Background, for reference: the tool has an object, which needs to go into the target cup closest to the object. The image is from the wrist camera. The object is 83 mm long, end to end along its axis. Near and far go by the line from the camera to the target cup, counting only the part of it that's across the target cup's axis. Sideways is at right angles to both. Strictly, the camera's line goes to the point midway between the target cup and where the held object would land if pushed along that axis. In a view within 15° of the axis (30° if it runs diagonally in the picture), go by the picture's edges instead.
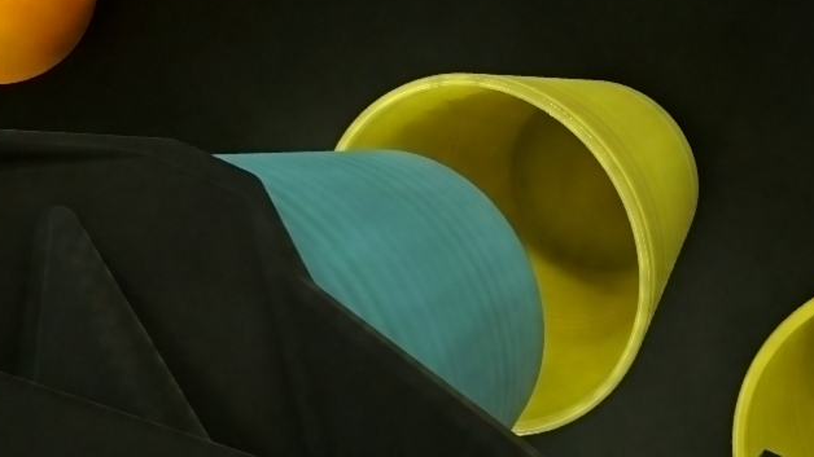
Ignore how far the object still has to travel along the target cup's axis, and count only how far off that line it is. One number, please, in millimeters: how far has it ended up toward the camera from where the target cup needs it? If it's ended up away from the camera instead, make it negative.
+7.7 mm
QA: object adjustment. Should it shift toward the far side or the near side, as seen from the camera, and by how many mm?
Far side, 7.7 mm
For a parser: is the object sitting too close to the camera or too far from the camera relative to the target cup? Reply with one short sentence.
It is too close to the camera.
